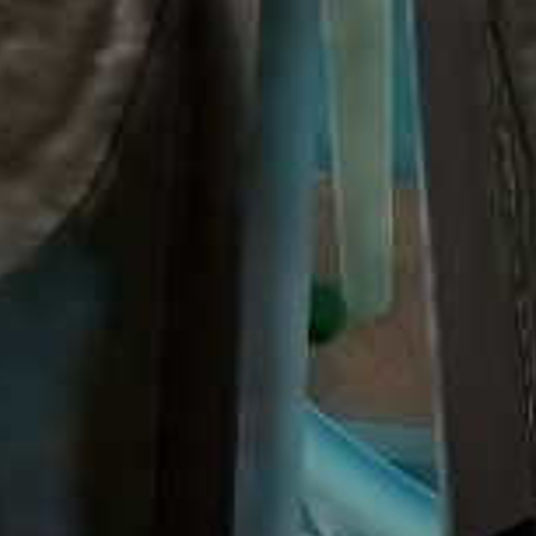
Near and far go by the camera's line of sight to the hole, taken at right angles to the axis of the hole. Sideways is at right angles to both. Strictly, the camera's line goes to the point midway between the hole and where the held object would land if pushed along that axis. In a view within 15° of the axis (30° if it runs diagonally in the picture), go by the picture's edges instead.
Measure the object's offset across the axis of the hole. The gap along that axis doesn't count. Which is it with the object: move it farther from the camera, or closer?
Move it closer to the camera, 2.7 mm.

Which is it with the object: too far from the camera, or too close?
Too far from the camera, 2.7 mm.

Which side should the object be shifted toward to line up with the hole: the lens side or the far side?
the lens side

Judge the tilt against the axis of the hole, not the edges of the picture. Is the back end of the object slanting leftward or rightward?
It slants leftward.

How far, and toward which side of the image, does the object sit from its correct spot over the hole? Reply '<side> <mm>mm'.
right 4.7mm

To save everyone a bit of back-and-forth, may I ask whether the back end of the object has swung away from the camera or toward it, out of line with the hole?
Toward
